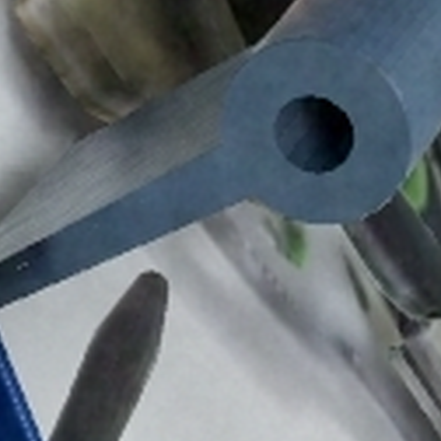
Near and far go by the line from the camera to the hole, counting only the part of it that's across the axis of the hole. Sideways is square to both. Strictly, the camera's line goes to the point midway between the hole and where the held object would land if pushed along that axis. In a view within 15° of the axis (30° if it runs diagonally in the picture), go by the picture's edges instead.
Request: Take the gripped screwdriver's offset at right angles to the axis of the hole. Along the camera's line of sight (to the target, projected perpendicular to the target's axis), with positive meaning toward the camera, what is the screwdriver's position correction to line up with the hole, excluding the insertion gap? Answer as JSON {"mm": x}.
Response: {"mm": 11}
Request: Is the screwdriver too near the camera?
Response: No
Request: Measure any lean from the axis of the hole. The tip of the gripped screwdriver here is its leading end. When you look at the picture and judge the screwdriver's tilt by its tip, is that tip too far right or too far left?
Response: The tip is too far left.
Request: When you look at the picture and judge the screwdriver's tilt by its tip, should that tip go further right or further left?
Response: The tip should go further right.
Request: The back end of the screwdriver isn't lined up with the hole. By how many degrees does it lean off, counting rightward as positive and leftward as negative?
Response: +7°
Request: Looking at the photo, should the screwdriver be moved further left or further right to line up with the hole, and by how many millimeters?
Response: Further right, 3 mm
